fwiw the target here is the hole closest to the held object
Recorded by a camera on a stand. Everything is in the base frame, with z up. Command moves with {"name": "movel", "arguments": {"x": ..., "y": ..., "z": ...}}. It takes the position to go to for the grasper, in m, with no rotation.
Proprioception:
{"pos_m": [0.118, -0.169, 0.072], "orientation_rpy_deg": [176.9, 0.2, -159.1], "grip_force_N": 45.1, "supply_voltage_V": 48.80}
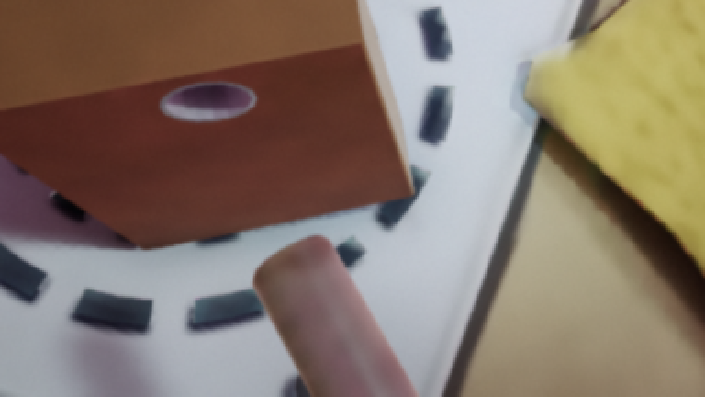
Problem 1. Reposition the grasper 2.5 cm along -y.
{"name": "movel", "arguments": {"x": 0.118, "y": -0.194, "z": 0.072}}
